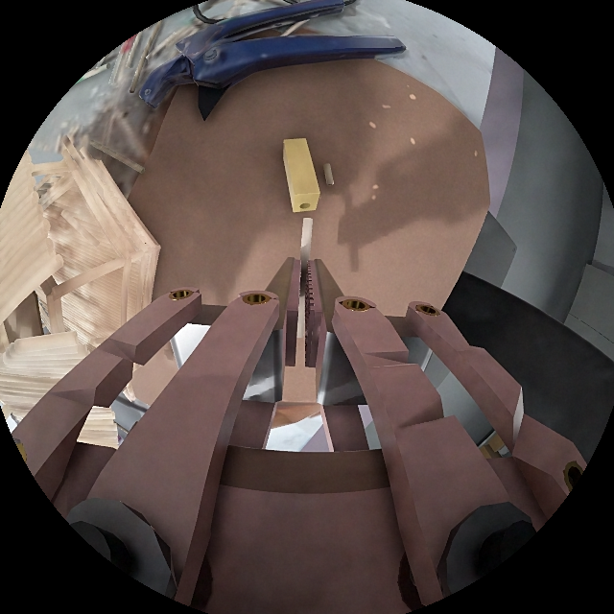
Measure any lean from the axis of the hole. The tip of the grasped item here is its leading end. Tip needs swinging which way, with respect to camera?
Away from the camera.
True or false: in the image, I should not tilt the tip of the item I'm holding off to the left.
False
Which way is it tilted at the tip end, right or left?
right
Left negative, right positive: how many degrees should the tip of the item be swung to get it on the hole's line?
-15°
